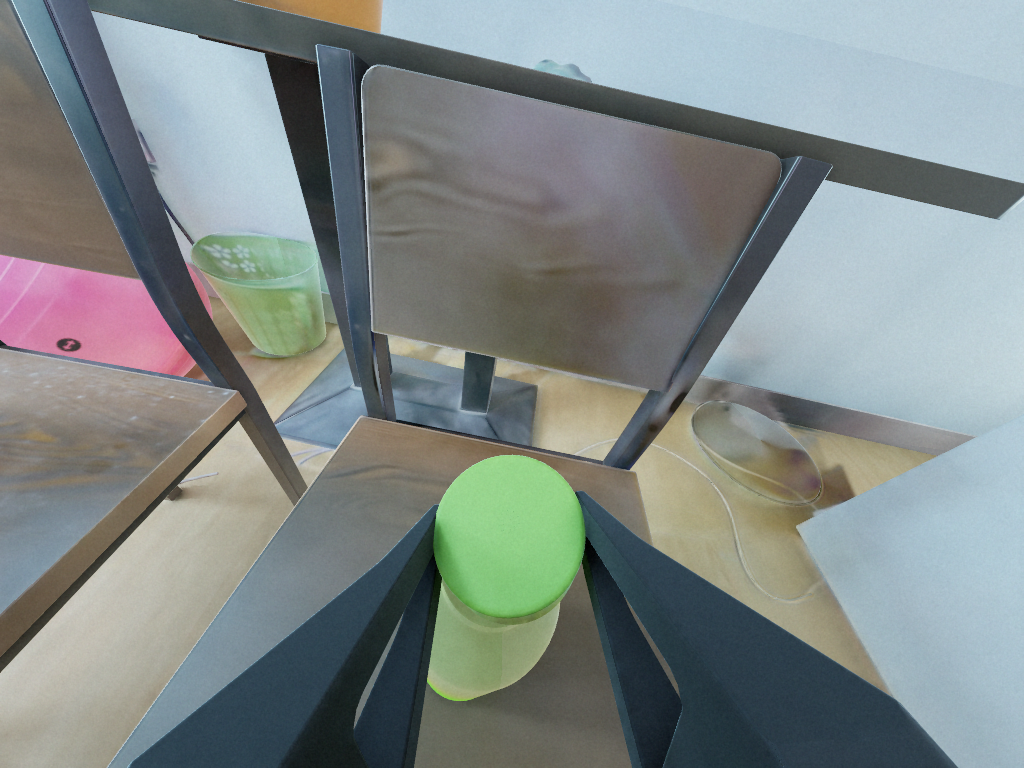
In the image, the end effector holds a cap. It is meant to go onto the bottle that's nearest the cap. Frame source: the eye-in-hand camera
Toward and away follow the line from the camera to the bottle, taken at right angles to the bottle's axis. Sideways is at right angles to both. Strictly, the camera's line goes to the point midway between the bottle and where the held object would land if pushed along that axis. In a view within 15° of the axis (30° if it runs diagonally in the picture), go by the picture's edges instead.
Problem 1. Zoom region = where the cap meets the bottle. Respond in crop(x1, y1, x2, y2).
crop(400, 420, 640, 660)
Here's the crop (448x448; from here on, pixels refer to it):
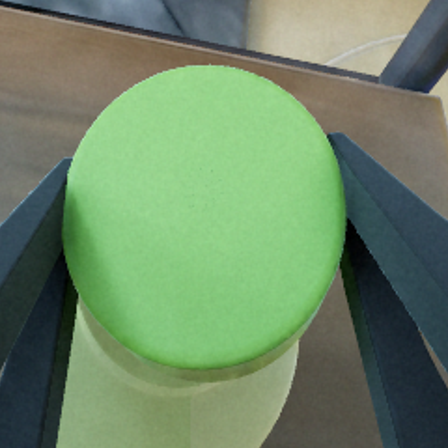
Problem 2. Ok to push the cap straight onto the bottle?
No. Swing the cap's top 10° to the right and 9° further from the camera, pivoting on its lower end. Move the cap 2.7 mm to the left and 5.0 mm nearer to the camera. Then slide it straight on.
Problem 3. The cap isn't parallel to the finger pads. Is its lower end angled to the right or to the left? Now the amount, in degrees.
2° right
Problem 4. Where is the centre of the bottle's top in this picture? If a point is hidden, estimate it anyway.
(180, 255)
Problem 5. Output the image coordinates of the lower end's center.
(208, 227)
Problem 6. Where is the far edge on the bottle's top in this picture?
(221, 164)
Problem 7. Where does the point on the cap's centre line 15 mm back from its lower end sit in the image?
(204, 202)
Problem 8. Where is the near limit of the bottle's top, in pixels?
(128, 373)
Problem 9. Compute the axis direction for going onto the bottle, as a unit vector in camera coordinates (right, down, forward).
[-0.17, 0.72, 0.68]
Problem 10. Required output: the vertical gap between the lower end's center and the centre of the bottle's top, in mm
6.2
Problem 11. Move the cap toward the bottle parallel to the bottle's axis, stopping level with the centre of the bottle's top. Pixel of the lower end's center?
(203, 238)
